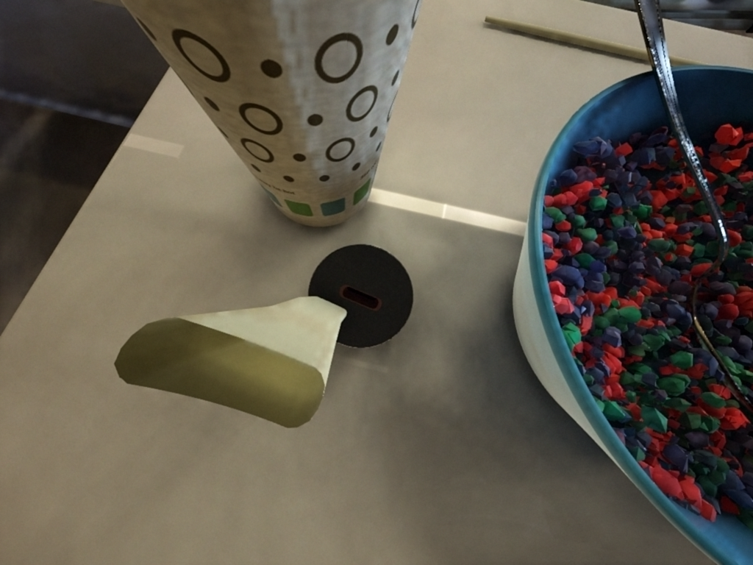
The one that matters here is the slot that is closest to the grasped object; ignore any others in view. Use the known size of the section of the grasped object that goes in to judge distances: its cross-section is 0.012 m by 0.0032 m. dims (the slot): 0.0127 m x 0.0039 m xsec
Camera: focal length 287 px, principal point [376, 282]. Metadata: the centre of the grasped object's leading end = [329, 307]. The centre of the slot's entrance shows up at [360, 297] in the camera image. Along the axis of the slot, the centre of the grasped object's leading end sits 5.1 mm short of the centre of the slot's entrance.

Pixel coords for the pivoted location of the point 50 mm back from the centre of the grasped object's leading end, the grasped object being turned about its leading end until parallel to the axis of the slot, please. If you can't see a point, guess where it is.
[275, 382]
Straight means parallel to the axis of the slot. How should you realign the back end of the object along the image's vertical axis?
Tilt it down
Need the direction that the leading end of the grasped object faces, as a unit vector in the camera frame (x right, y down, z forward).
[-0.06, 0.06, 1.00]
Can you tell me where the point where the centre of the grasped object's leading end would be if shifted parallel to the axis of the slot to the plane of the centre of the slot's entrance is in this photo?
[331, 303]
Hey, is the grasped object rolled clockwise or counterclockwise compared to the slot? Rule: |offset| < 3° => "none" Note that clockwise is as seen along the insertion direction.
none
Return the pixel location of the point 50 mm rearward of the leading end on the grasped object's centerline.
[293, 315]
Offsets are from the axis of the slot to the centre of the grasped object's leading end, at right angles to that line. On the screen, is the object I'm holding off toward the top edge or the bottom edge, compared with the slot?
bottom
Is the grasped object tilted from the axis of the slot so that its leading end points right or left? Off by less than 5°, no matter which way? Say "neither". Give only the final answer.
neither
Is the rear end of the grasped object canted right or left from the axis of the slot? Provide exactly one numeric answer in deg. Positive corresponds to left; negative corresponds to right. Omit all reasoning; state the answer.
-3
